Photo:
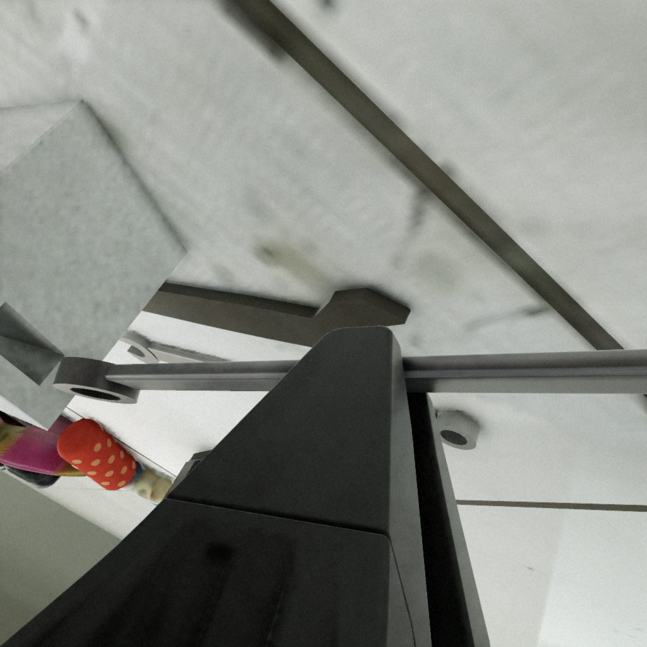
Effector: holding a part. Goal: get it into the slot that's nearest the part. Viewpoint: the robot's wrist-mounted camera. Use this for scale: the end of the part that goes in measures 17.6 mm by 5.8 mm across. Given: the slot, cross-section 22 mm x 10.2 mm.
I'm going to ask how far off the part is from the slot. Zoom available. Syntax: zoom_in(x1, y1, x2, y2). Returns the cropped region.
zoom_in(0, 190, 350, 540)
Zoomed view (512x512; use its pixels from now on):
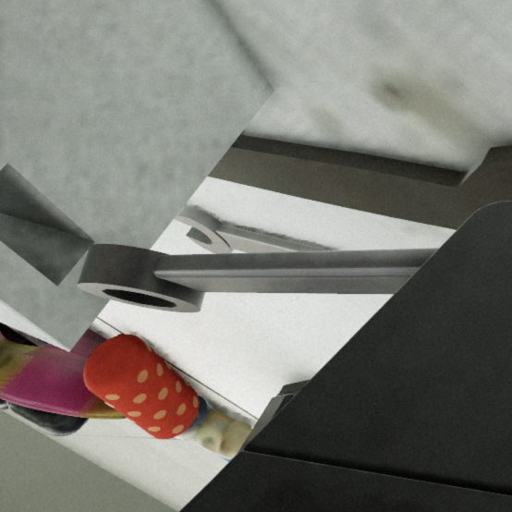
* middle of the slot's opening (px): (33, 226)
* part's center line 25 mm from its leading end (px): (217, 279)
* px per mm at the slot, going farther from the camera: 5.5
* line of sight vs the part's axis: 33 degrees
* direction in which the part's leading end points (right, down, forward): [-0.85, 0.06, 0.53]
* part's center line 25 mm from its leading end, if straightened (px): (218, 316)
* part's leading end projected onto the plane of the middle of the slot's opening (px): (29, 253)
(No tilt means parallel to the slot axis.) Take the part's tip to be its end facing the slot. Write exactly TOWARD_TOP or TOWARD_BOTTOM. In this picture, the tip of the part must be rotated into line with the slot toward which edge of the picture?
TOWARD_TOP
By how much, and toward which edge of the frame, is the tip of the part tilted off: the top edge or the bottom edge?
11° toward the bottom edge
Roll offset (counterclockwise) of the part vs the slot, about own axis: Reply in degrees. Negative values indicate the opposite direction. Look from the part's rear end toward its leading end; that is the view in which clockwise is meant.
+19
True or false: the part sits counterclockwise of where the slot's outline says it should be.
True.
